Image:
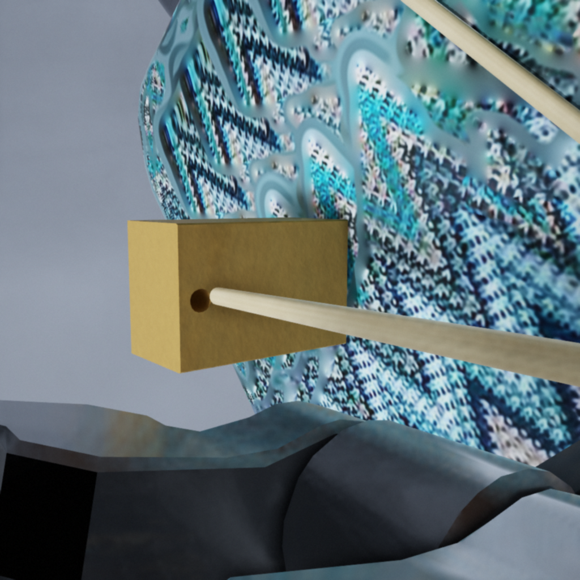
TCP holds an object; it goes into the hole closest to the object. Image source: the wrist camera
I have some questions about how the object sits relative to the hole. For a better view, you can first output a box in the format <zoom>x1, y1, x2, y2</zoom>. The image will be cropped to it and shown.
<zoom>160, 230, 290, 360</zoom>
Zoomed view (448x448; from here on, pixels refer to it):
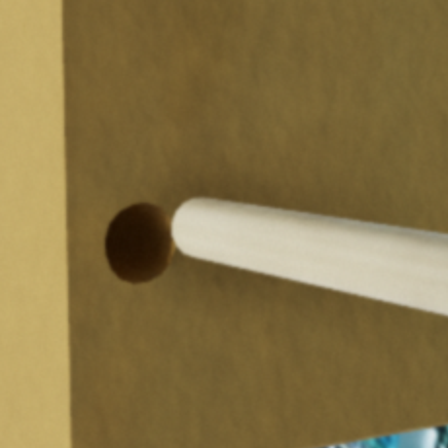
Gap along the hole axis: 9.7 mm
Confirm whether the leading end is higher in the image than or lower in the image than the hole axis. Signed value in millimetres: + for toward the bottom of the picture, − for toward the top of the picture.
-2.8
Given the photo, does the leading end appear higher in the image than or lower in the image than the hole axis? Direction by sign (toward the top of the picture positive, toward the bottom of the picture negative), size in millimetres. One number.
2.8
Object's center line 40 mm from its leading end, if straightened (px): [443, 280]
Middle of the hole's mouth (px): [140, 243]
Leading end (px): [195, 226]
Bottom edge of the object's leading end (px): [188, 256]
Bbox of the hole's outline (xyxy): [104, 202, 175, 283]
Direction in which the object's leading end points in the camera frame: [-0.50, -0.07, 0.86]
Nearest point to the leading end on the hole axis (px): [190, 254]
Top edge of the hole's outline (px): [149, 202]
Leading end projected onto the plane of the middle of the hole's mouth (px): [145, 215]
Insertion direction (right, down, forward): [-0.62, -0.11, 0.78]
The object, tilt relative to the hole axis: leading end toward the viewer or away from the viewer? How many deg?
Away, 9°
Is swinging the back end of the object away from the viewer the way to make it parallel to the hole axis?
Yes
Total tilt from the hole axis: 9°
